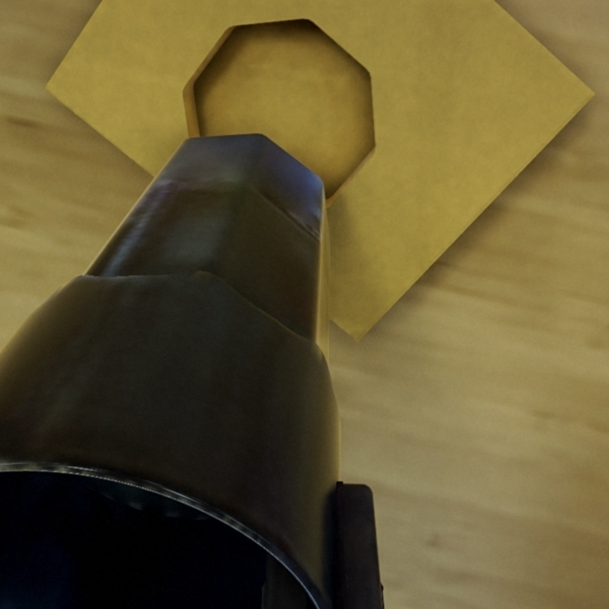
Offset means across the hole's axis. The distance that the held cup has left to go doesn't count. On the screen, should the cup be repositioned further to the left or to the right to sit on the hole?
It should be repositioned further to the right.

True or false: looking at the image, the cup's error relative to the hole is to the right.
False

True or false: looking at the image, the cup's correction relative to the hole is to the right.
True

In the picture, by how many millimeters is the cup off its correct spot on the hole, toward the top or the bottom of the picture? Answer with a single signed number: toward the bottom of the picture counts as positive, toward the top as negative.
+24.6 mm

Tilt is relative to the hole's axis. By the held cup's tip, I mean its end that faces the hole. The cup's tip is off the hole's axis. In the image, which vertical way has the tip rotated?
Up

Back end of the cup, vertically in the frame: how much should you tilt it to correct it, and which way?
15°, up
